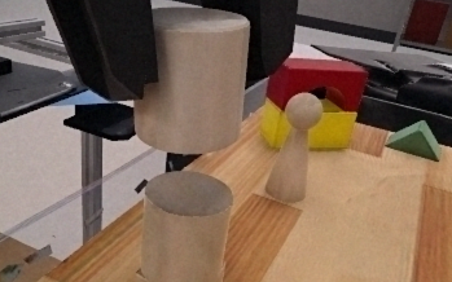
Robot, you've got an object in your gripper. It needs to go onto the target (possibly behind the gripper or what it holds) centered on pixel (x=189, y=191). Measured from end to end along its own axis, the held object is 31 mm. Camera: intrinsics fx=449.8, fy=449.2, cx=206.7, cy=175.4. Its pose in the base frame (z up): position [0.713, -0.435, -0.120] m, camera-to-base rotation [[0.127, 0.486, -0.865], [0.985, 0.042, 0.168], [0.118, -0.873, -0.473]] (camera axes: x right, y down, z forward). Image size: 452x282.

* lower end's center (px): (188,132)
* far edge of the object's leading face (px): (190,112)
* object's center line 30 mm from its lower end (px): (190,18)
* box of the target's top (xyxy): [144, 170, 233, 217]
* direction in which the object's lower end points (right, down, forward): [-0.04, 0.87, 0.49]
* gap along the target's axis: 24.7 mm
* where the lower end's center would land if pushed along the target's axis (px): (180,207)
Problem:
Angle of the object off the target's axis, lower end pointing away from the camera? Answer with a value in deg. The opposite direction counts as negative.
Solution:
+1
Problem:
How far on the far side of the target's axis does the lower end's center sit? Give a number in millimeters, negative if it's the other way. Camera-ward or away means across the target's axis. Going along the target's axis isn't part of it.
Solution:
-10.0
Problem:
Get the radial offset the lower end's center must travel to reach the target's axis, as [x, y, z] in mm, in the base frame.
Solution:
[-9.5, 3.8, 0.0]
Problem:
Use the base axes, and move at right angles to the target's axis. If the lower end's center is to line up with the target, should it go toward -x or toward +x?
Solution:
-x
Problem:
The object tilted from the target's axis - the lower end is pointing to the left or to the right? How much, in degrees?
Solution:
right, 4°
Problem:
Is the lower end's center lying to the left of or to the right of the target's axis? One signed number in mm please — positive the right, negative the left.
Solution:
-2.4
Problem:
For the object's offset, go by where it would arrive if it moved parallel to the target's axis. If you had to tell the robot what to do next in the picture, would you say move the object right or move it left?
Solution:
I'd say move it right.
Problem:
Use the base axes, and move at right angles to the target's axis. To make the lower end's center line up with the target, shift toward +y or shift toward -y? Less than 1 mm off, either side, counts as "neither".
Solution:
+y
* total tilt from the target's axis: 4°
